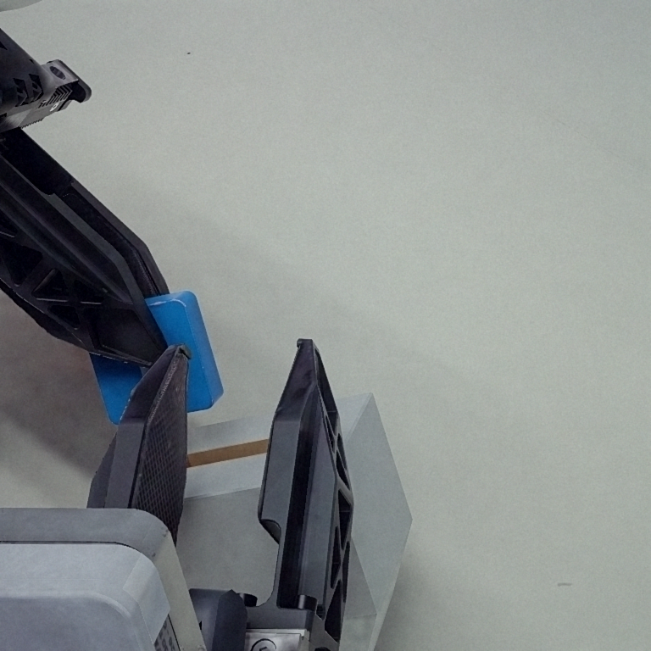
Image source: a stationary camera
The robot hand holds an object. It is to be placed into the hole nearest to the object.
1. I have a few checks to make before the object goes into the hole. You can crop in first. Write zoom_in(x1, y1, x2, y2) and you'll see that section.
zoom_in(30, 260, 400, 630)
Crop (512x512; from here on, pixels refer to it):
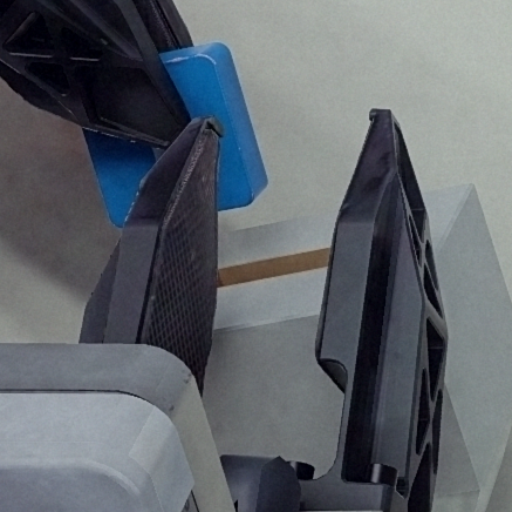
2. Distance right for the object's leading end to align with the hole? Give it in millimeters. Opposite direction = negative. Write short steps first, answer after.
Leading end at [192, 210], hole at [283, 265]
Gap along the axis ≈ 14.0 mm
Pushed straight in, it lands at [214, 272]
Its miss has a component of 67.3 px left
Scale that way ≈ 4.98 px/mm
Offset = 67.3 / 4.98 = 13.5 mm
Final answer: 13.5
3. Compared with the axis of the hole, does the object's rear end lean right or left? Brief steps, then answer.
Leading end at [192, 210]
10 mm back along its center line: [178, 164]
If it were straight, that would be at [176, 165]
The difference has a component of 2.6 px right
At about 5.02 px/mm, that's 2.6 / 5.02 = 0.5 mm
Its rear end leans asin(0.5 / 10) = 3° that way, so its leading end points left
Final answer: Right
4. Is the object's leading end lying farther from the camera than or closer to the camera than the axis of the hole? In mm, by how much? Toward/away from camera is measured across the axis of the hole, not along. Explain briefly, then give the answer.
Leading end at [192, 210], hole at [283, 265]
Gap along the axis ≈ 14.0 mm
Pushed straight in, it lands at [214, 272]
Its miss has a component of 17.1 px farther from the camera
Scale that way ≈ 1.64 px/mm
Offset = 17.1 / 1.64 = 10.4 mm
Final answer: 10.4 mm farther
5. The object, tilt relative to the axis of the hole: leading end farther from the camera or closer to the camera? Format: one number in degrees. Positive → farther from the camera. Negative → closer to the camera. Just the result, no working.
-3
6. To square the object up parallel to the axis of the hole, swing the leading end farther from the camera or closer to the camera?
Farther
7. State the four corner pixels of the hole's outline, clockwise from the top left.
[217, 269], [365, 240], [352, 261], [201, 290]
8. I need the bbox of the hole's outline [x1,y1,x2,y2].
[201, 240, 365, 290]
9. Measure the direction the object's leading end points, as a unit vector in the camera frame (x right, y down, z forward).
[0.26, 0.94, 0.22]
